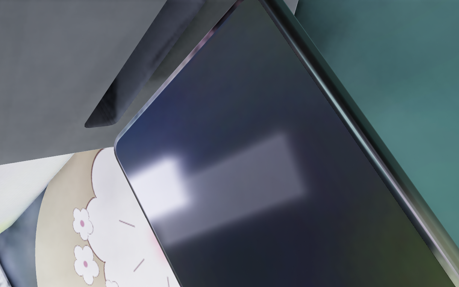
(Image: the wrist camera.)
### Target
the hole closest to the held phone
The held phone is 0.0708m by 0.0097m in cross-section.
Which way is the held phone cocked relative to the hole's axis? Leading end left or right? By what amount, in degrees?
right, 4 degrees
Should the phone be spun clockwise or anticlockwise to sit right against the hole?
anticlockwise
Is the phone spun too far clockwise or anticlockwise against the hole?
clockwise
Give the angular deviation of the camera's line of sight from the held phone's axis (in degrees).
62 degrees
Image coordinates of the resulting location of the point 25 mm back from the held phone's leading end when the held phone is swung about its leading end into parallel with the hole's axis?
(227, 143)
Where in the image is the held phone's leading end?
(180, 74)
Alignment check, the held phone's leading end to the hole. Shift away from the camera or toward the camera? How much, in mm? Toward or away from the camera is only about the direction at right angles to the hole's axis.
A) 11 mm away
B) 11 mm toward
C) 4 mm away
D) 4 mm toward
C
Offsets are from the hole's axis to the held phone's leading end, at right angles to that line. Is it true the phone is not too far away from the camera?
Yes
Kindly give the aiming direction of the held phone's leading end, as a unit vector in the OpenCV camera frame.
[-0.49, -0.83, 0.27]
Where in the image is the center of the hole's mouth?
(152, 49)
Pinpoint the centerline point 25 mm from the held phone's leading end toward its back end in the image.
(222, 146)
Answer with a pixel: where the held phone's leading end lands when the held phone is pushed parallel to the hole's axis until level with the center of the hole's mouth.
(156, 39)
